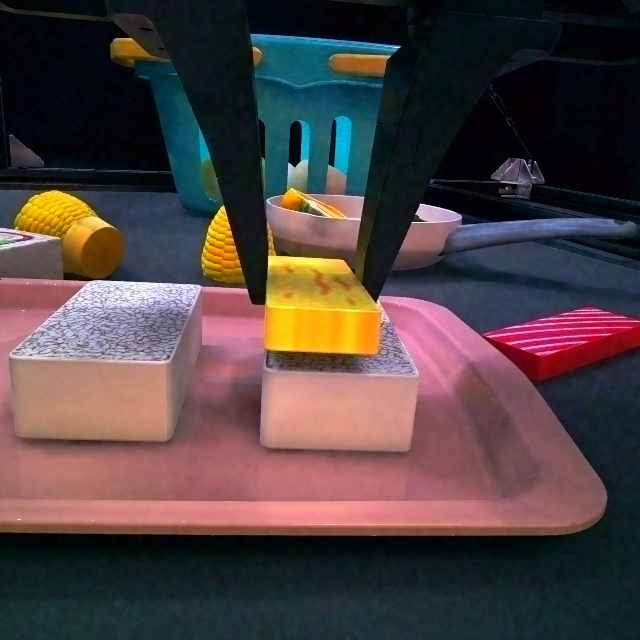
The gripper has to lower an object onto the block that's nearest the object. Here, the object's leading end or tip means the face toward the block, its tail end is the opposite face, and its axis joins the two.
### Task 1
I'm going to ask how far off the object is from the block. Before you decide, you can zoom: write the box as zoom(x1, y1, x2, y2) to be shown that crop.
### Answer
zoom(170, 150, 550, 530)
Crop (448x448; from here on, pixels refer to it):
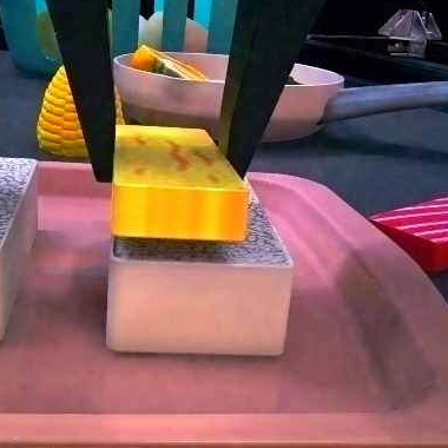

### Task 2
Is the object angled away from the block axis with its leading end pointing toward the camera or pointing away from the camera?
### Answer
toward

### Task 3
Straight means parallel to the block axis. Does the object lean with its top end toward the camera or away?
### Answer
away

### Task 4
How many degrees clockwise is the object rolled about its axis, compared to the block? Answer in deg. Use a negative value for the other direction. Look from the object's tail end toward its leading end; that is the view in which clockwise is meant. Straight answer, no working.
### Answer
-1

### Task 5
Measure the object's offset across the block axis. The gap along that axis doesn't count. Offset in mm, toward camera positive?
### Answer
2.8 mm

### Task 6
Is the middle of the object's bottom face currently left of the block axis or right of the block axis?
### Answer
left

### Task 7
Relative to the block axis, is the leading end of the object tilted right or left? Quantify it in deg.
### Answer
0°
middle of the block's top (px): (191, 204)
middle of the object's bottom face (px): (166, 194)
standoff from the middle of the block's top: 3.1 mm
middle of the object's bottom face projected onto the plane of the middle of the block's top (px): (165, 206)
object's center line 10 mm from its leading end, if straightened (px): (169, 153)
